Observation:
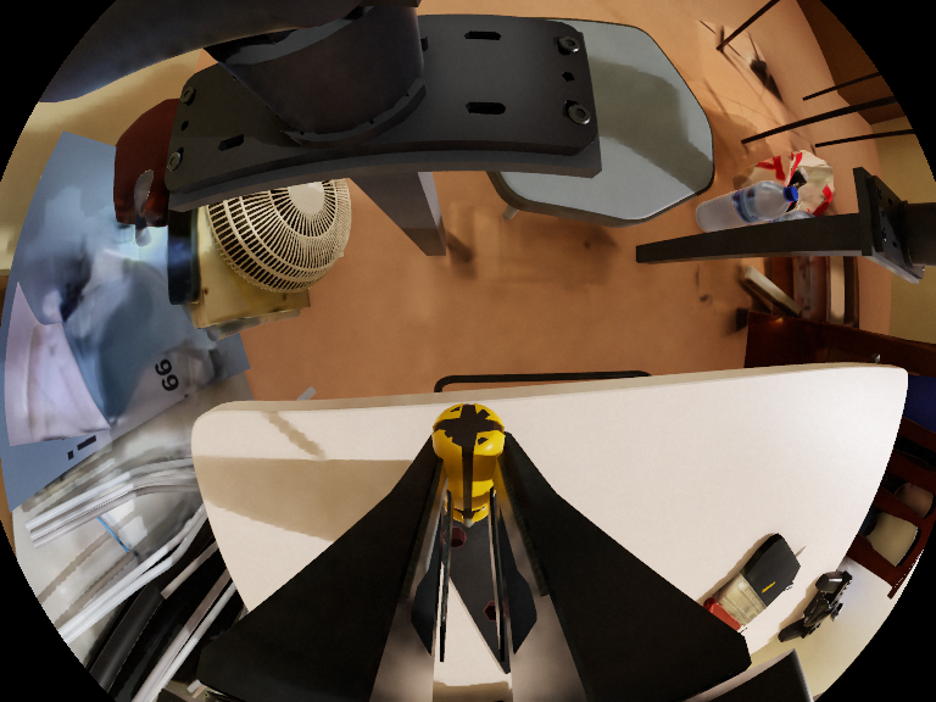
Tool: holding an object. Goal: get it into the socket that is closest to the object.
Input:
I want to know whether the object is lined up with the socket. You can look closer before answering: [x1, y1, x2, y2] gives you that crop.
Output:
[410, 470, 540, 600]
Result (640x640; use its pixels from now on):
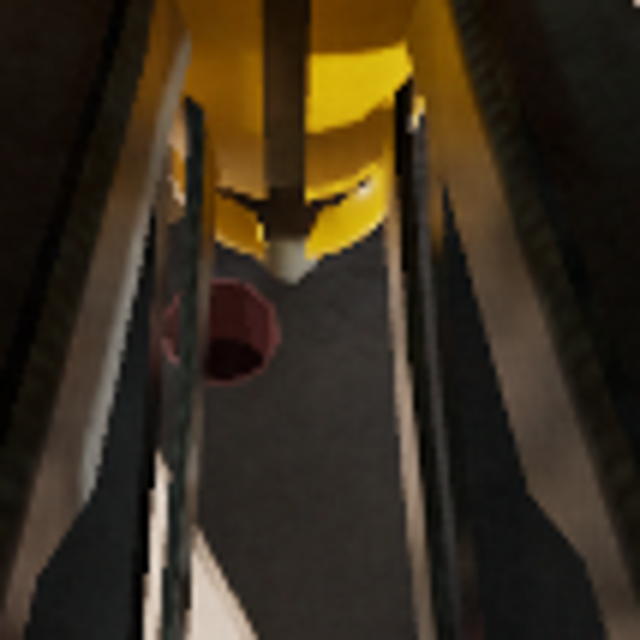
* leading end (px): (287, 263)
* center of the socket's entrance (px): (220, 331)
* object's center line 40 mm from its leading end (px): (285, 63)
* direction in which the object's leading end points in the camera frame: [0.00, 0.73, 0.68]
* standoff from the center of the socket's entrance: 2 mm
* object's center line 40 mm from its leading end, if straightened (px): (289, 44)
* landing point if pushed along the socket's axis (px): (287, 270)
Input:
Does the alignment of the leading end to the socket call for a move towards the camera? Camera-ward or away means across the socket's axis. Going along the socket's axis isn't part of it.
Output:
yes
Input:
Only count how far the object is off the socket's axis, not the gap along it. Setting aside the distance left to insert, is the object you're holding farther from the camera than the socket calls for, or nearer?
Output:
Farther
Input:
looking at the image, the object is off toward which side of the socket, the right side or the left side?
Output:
the right side
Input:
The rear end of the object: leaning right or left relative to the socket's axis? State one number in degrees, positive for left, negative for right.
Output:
1
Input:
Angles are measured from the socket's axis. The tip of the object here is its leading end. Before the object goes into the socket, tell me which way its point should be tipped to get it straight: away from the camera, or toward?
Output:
Toward
